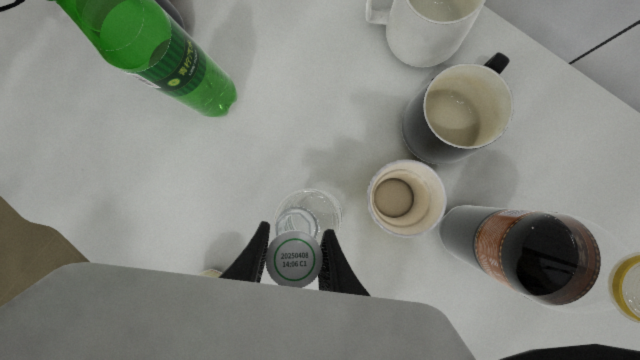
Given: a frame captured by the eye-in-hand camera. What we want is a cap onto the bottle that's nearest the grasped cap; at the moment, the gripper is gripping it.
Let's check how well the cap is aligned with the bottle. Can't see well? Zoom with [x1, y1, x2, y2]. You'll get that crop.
[240, 170, 380, 310]
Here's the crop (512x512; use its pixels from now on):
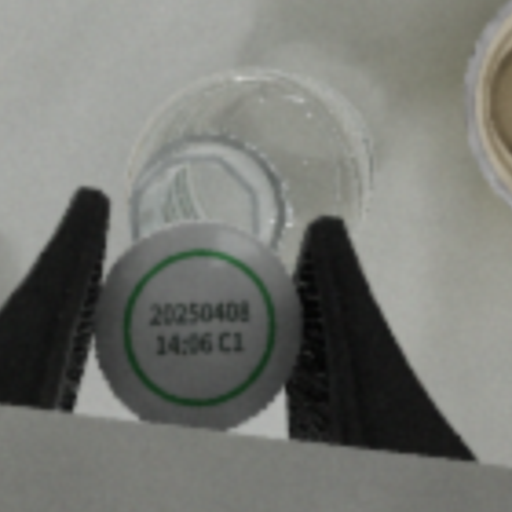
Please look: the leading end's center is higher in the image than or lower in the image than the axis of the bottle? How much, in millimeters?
12.1 mm lower
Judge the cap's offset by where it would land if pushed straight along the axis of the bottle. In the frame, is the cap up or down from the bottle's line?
It's down from the line in the frame.
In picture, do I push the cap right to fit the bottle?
No
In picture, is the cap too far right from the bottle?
Yes
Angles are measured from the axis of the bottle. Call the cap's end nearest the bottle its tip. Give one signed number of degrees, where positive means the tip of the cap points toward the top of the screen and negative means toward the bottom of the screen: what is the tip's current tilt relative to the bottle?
-7
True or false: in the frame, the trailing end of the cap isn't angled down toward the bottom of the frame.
True
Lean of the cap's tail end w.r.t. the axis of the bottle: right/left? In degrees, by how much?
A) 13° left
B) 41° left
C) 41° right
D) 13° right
D
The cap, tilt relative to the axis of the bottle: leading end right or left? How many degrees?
13° left
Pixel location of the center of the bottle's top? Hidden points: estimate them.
x=194, y=220
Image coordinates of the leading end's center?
x=195, y=319
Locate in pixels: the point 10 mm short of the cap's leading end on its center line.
x=198, y=324
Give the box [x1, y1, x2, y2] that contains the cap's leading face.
[95, 219, 293, 422]
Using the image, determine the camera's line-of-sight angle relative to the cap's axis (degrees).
6
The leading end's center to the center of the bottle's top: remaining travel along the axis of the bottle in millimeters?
Unclear when looking along the axis: probably 15 to 37 mm. A look from the side would help.
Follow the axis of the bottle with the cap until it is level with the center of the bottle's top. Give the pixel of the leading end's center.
x=224, y=286
